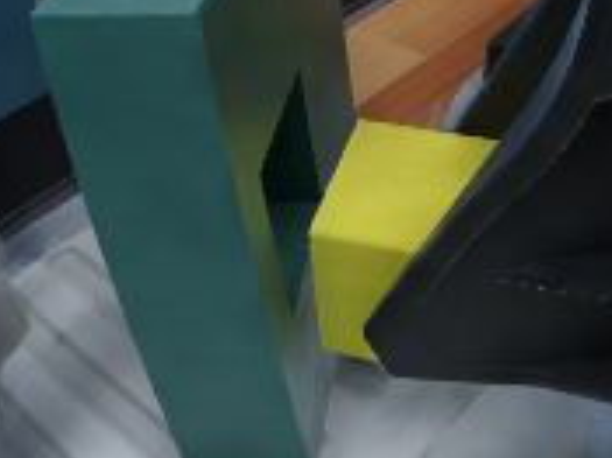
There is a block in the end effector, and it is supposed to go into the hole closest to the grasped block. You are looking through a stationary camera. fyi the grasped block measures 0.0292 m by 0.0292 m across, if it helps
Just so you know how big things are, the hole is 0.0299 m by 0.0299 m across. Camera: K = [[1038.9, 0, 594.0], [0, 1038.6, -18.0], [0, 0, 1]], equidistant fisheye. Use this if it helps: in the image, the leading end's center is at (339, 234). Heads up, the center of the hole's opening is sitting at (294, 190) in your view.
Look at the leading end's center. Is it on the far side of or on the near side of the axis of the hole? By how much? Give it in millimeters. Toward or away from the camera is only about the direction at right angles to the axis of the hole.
Hard to tell from this view: probably between 3.0 mm to the far side and 14.0 mm to the far side. I'd look again from closer, or from another side.
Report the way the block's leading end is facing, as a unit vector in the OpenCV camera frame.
[-0.99, -0.13, 0.03]
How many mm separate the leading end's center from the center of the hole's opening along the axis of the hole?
6.1 mm
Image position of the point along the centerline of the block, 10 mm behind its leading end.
(395, 244)
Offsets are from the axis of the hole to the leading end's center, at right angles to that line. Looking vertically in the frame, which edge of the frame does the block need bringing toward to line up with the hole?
The top edge
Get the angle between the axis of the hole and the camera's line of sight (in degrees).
75.6°
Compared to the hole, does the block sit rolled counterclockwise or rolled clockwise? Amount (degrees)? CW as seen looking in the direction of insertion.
Counterclockwise, 2.9°
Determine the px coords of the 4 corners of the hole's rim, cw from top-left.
(299, 66), (322, 203), (292, 318), (259, 174)
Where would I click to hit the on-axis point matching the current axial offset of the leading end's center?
(330, 191)
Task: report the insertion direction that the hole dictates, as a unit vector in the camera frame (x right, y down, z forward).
[-1.00, 0.01, -0.04]
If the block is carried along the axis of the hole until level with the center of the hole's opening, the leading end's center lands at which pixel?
(304, 234)
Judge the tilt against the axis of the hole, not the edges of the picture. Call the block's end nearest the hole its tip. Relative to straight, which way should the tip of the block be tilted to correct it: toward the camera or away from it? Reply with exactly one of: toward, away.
toward
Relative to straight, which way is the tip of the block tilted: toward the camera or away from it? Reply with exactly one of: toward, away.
away
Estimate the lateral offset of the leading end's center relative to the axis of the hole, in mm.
10.2 mm
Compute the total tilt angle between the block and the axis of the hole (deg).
9.1°
